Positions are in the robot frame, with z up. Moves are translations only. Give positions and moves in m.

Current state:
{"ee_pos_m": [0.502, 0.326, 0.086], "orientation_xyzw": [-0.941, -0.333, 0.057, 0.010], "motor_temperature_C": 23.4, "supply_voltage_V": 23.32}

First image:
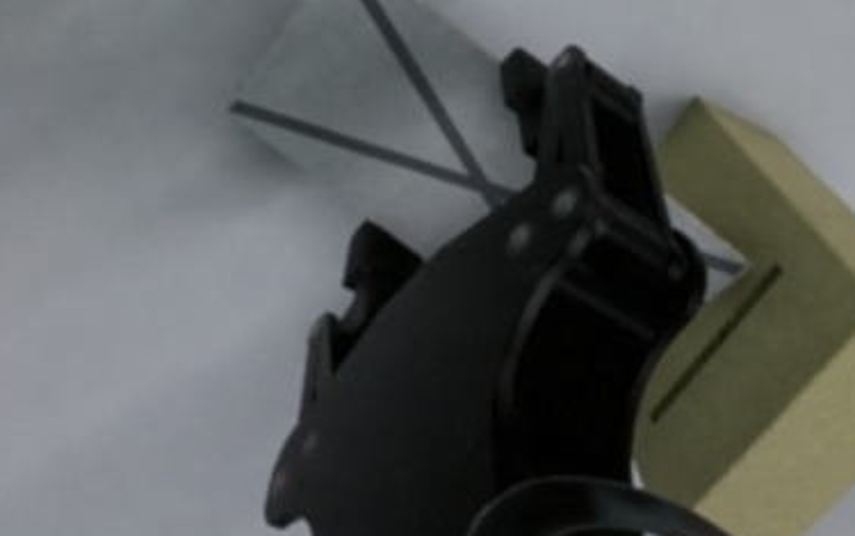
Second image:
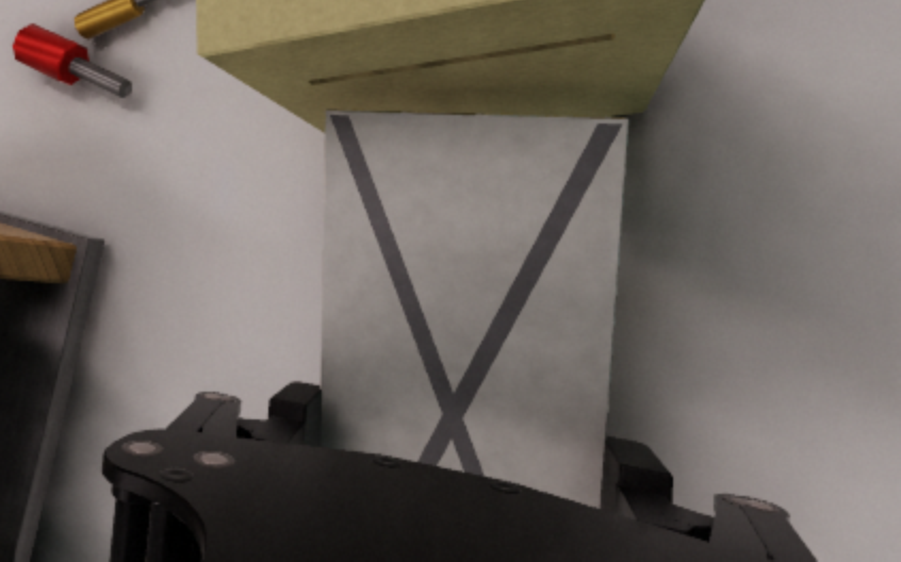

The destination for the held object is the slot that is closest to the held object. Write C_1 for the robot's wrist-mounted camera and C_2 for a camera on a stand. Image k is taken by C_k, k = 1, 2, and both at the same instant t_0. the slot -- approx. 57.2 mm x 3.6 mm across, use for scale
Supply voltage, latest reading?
23.32 V
